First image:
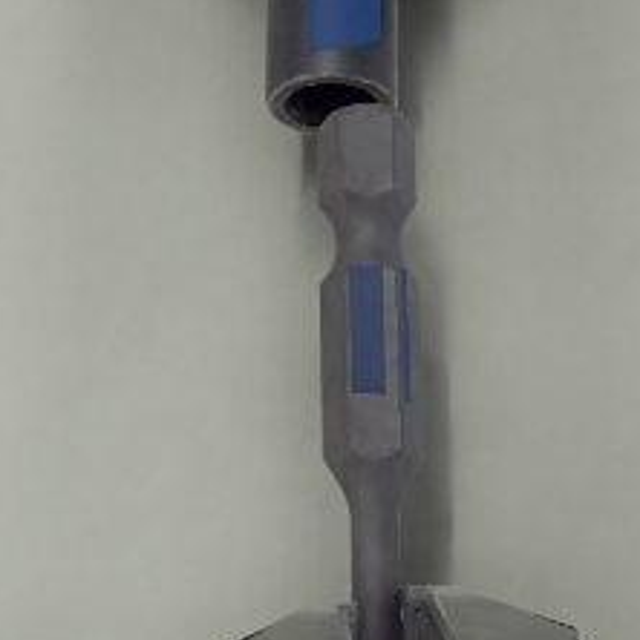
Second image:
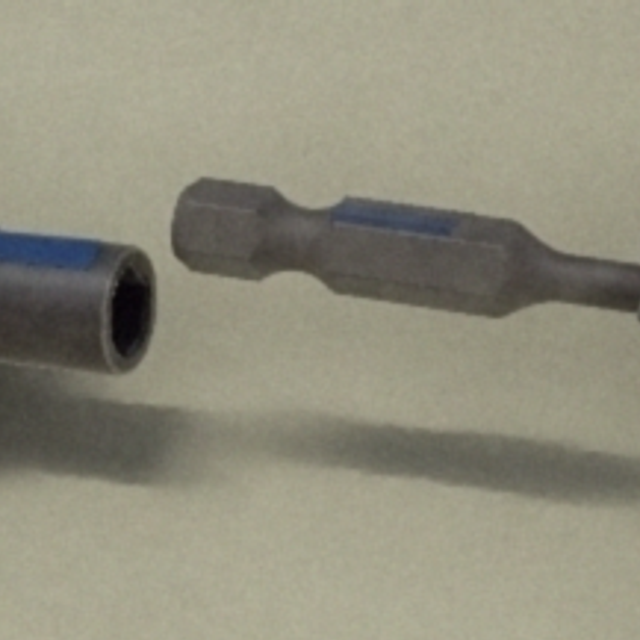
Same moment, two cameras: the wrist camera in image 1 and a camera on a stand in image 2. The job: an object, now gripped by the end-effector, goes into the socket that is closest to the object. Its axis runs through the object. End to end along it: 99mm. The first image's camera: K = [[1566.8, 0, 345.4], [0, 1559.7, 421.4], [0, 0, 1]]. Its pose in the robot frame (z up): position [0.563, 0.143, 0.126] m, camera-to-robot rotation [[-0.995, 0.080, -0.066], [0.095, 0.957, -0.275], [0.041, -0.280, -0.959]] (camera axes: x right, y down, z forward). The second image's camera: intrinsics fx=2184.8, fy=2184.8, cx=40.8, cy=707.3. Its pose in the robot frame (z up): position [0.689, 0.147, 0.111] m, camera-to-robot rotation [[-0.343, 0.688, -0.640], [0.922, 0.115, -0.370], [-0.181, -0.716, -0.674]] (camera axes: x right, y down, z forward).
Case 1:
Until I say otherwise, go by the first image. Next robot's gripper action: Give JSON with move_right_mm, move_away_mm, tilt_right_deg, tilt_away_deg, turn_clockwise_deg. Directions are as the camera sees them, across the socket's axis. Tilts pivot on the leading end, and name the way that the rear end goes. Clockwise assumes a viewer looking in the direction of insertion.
{"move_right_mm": -2.5, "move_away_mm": 7.1, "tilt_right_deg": -1, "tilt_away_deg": -4, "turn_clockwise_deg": 0}

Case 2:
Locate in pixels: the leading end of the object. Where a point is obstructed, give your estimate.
(365, 117)

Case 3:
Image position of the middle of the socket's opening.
(332, 106)

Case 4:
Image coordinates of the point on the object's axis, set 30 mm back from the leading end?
(375, 524)

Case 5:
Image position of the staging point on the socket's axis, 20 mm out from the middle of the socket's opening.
(331, 348)

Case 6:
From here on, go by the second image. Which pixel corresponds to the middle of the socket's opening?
(131, 311)

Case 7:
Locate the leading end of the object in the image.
(183, 222)

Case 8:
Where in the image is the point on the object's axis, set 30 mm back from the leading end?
(573, 279)

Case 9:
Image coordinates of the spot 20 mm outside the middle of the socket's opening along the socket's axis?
(371, 337)

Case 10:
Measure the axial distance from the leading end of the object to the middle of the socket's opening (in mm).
4.6 mm

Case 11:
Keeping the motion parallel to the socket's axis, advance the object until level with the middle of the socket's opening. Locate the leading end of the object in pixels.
(128, 217)

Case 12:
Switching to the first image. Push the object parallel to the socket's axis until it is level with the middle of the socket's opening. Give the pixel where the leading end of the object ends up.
(365, 61)

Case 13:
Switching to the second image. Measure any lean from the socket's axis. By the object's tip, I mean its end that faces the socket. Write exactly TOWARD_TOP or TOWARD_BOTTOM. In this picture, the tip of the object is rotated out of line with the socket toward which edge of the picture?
TOWARD_TOP

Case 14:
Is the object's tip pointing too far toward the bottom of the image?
No

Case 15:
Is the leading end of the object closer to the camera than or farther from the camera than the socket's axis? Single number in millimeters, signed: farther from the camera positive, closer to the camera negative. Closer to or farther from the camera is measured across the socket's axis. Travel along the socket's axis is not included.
-2.4
